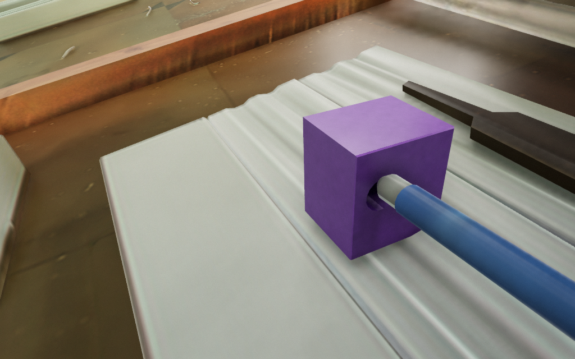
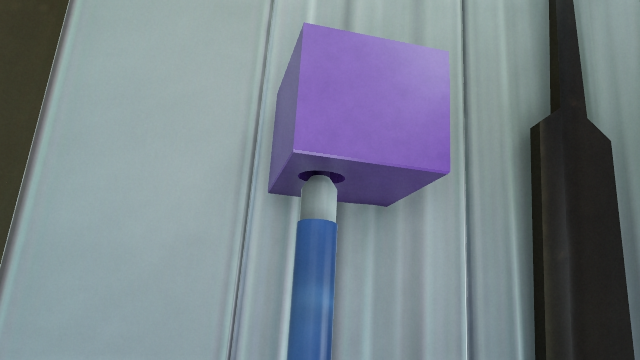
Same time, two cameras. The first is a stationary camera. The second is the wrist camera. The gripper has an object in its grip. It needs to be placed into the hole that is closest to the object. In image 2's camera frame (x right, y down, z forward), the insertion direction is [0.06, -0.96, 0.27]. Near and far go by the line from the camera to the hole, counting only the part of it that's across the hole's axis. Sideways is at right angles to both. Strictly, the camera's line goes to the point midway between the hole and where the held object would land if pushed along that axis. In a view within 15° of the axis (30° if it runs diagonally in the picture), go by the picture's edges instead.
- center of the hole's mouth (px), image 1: [382, 194]
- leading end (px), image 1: [383, 183]
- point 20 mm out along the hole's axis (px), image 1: [423, 227]
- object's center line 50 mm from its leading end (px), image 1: [520, 274]
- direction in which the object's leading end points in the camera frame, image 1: [-0.44, -0.40, 0.81]
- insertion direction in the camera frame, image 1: [-0.45, -0.46, 0.77]
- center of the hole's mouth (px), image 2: [321, 177]
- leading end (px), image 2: [320, 178]
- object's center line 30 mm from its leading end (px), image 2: [312, 298]
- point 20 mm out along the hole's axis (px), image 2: [316, 252]
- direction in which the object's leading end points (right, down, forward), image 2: [0.06, -0.94, 0.34]
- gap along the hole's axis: 2.1 mm
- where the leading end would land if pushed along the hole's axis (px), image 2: [320, 170]
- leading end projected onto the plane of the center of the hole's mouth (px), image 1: [379, 180]
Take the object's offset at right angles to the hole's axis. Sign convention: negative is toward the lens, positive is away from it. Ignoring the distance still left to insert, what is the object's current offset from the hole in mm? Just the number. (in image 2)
-6.4
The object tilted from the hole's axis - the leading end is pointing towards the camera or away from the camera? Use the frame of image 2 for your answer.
away
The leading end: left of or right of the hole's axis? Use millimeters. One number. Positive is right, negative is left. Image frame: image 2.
-0.4
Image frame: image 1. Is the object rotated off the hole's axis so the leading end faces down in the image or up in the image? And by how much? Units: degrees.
down, 3°
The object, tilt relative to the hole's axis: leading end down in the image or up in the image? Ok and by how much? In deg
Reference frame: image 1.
down, 3°
